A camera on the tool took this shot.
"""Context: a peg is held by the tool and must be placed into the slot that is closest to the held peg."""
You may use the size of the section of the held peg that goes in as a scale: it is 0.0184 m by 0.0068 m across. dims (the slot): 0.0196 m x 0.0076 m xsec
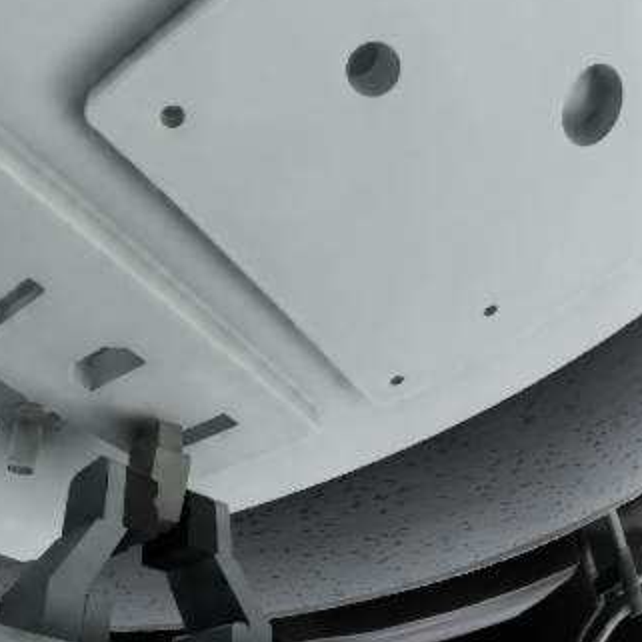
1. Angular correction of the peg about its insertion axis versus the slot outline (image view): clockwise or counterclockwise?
clockwise
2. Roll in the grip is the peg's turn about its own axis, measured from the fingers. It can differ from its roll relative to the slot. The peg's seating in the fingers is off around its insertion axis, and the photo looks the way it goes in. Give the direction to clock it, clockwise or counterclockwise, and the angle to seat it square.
clockwise, 11°
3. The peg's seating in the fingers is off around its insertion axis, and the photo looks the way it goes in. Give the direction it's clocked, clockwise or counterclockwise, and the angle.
counterclockwise, 11°
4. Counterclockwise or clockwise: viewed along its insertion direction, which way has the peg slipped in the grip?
It has slipped counterclockwise in the grip.
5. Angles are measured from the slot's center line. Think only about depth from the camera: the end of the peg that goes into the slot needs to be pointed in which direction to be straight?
Toward the camera
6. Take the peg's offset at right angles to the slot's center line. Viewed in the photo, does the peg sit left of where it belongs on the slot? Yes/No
Yes
